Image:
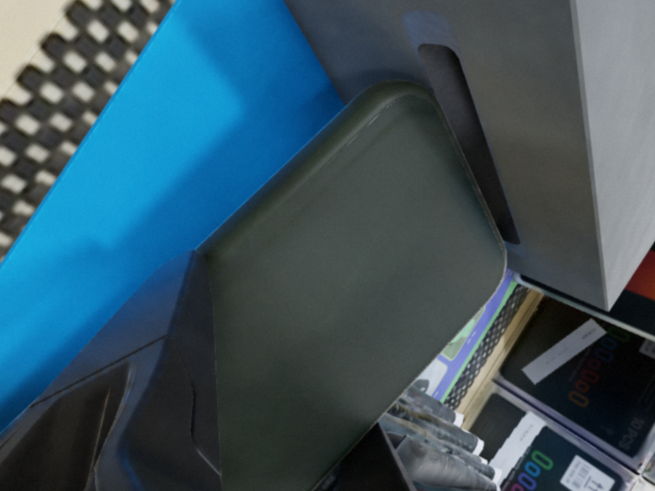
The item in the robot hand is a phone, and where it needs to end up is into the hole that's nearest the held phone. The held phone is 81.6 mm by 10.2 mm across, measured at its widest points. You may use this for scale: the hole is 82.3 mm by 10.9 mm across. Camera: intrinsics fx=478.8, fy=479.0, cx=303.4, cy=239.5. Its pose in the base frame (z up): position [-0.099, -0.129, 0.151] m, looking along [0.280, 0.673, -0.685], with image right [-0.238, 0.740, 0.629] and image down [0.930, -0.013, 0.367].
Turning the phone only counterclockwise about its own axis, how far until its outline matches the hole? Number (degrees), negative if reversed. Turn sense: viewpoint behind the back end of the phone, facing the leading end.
-10
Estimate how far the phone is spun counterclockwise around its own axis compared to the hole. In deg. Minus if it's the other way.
10
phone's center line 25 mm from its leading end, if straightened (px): (416, 247)
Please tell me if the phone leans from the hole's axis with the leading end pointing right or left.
right
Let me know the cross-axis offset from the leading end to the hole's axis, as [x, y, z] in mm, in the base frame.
[-1.4, -2.0, 1.7]
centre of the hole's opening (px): (478, 164)
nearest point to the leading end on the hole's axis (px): (470, 174)
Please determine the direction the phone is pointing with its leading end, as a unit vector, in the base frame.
[-0.78, 0.62, 0.10]
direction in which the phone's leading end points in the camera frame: [0.71, -0.69, 0.13]
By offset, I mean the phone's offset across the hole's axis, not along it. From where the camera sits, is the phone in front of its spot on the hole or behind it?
behind
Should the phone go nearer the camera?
Yes
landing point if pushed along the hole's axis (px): (474, 168)
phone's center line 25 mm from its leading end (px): (406, 239)
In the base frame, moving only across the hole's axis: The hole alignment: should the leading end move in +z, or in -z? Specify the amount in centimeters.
0.17 cm +z
